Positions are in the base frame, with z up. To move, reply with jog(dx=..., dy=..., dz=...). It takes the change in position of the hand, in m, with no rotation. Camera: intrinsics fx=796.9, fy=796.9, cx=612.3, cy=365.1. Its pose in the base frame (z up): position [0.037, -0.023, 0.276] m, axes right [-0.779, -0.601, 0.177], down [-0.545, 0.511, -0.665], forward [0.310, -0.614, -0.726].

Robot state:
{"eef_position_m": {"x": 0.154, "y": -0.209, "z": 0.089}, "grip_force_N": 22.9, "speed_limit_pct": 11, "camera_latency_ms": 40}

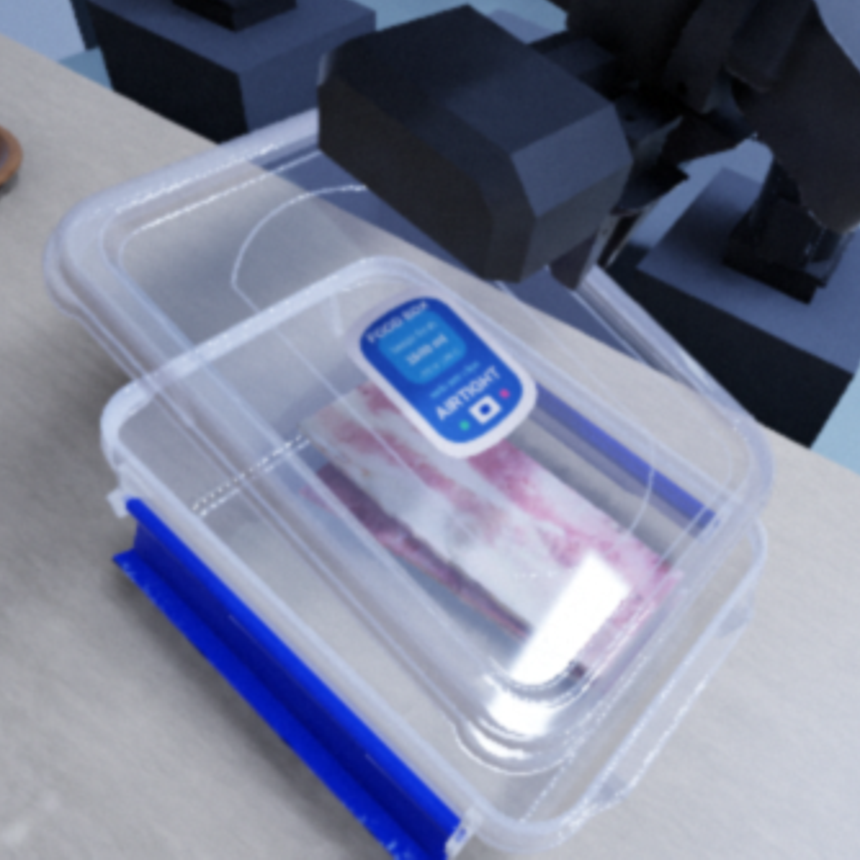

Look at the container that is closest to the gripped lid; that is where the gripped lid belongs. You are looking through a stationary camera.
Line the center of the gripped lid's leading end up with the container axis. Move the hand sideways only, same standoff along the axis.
jog(dx=-0.011, dy=0.011, dz=0.000)
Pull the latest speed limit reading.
11%
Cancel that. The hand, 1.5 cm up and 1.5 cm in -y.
jog(dx=0.000, dy=-0.015, dz=0.015)
